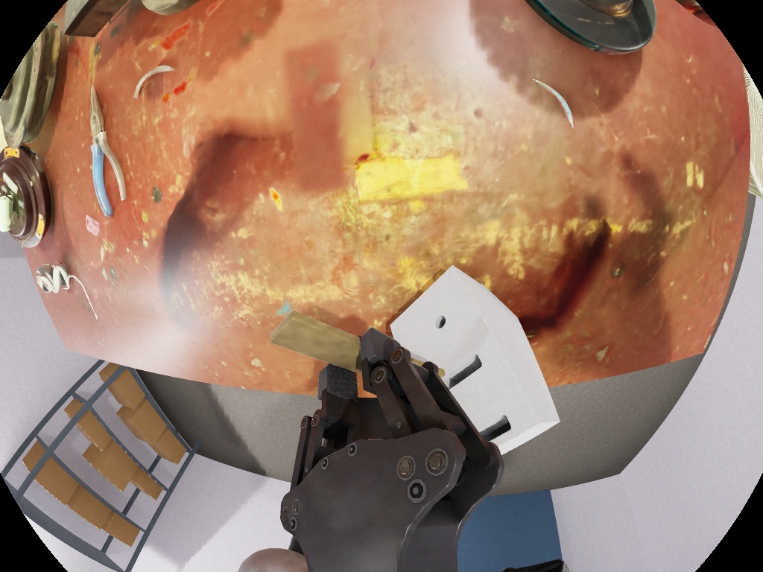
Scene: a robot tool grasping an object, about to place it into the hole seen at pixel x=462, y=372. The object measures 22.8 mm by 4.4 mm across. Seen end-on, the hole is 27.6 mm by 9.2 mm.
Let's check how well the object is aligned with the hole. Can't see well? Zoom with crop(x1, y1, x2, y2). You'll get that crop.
crop(310, 270, 540, 500)
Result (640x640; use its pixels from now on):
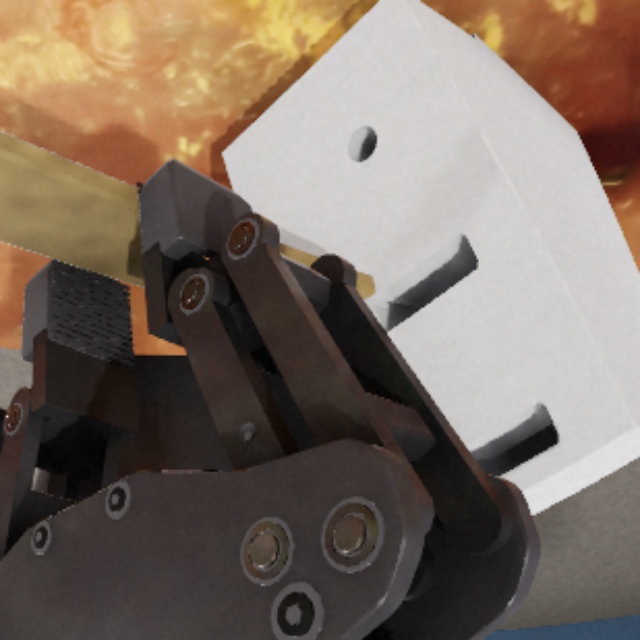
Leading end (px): (336, 305)
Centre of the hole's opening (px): (424, 284)
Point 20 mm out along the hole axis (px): (367, 269)
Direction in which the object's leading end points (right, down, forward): [0.74, 0.41, 0.54]
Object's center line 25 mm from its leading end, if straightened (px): (252, 286)
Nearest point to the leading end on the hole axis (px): (388, 274)
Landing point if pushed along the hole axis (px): (373, 313)
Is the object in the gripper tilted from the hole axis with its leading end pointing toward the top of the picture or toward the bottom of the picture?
Down
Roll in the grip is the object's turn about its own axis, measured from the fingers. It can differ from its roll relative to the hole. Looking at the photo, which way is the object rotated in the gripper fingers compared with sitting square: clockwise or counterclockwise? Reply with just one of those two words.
clockwise
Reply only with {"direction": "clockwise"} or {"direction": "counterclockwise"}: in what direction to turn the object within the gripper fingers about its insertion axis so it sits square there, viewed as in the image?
{"direction": "counterclockwise"}
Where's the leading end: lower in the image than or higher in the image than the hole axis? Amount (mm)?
8.8 mm lower
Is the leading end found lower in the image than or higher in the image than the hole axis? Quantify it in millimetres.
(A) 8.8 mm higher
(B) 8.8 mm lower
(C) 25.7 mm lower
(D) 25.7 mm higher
B
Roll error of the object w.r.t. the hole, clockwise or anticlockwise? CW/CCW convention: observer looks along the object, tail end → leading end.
Clockwise
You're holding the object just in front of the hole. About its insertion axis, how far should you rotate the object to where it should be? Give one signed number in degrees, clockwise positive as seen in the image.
-9°
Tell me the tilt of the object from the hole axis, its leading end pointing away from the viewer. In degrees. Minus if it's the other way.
0
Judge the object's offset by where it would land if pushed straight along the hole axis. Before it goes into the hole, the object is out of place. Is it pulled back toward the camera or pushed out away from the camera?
Pushed out
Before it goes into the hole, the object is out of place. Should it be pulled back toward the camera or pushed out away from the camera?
Pulled back
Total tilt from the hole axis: 3 deg
